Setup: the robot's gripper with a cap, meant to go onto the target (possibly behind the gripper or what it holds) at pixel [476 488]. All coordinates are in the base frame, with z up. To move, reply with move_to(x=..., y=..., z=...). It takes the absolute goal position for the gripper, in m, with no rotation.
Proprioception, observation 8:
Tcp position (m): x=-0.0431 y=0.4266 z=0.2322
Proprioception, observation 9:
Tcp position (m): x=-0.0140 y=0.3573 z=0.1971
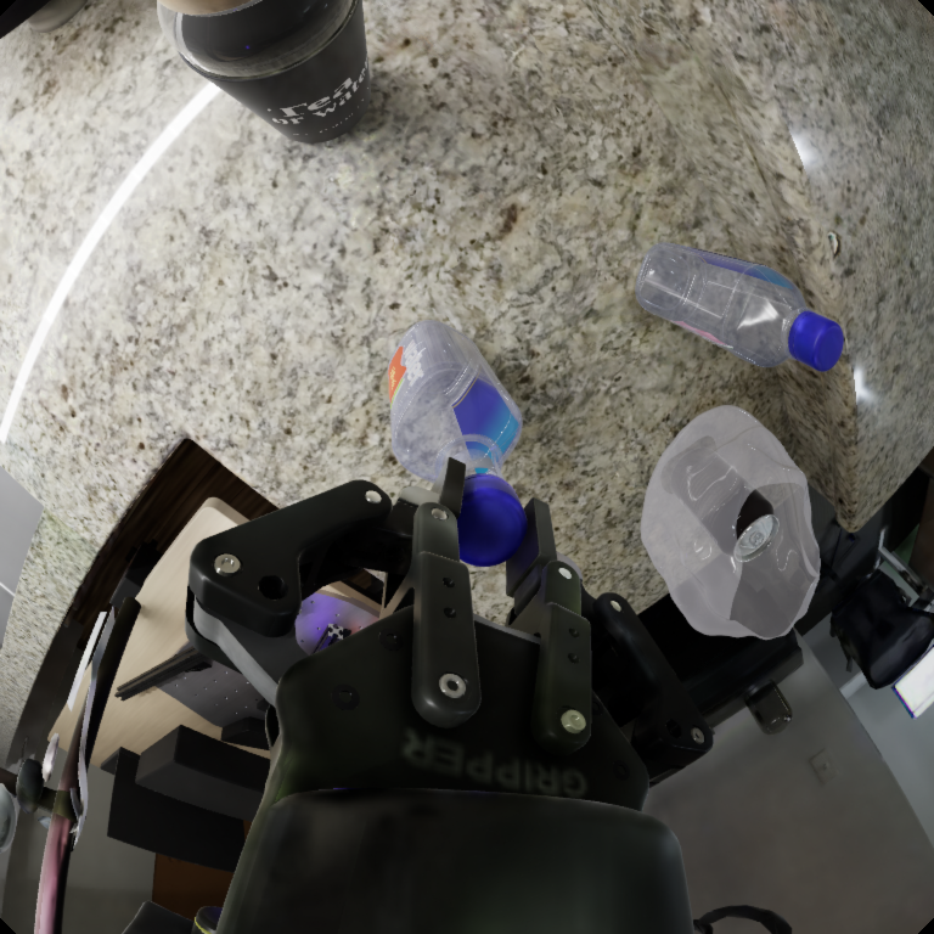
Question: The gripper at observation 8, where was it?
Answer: x=-0.0431 y=0.4266 z=0.2322

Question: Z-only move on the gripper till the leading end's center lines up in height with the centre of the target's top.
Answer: move_to(x=-0.0140, y=0.3573, z=0.1772)

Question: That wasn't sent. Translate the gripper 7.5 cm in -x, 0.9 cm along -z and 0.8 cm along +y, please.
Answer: move_to(x=-0.0890, y=0.3653, z=0.1881)
